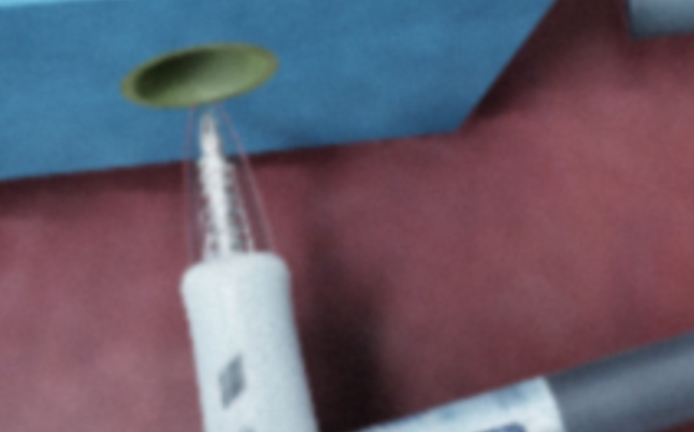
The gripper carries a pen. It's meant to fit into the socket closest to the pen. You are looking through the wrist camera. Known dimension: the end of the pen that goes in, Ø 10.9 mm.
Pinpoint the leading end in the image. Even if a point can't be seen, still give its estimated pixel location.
[205, 103]

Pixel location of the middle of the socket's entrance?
[199, 76]

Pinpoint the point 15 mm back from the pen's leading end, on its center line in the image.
[229, 244]

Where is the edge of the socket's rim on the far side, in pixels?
[204, 100]

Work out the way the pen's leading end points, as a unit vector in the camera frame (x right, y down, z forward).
[-0.16, -0.89, 0.42]

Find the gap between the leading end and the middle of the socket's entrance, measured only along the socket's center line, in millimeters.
1.2

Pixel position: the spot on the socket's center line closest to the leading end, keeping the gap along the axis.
[201, 88]

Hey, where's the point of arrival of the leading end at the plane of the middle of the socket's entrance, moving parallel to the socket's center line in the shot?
[203, 92]

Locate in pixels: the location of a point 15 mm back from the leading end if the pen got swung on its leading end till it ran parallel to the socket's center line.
[230, 242]

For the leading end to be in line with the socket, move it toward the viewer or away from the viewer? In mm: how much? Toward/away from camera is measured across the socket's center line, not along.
4.6 mm toward

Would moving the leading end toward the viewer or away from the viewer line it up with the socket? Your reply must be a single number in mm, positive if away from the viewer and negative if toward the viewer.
-4.6

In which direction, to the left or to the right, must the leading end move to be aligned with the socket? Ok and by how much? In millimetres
0.0 mm
